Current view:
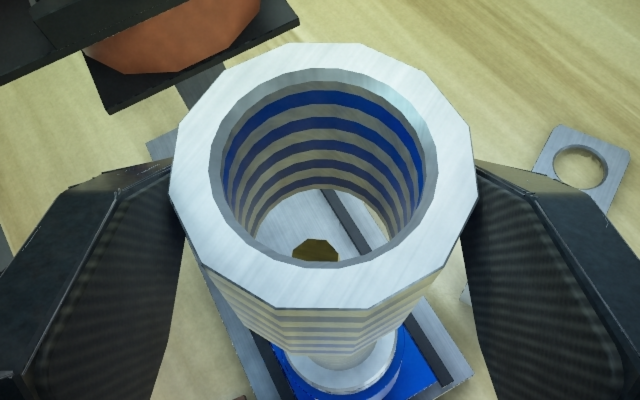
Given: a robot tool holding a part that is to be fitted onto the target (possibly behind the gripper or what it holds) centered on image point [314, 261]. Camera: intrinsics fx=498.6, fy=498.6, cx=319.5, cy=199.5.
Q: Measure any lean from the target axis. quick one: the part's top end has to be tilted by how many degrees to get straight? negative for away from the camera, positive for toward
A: -3°
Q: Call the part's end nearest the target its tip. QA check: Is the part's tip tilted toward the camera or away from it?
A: The tip is tilted 3° away from the camera.
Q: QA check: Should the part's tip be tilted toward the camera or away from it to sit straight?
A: The tip should be tilted 3° toward the camera.
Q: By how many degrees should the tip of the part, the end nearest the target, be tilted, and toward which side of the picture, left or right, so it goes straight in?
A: 5° to the right
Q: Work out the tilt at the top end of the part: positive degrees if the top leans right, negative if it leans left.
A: +5°
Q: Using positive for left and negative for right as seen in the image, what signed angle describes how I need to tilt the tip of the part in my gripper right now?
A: -5°
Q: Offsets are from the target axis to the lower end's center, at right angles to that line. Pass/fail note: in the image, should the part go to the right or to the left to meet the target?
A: To the left
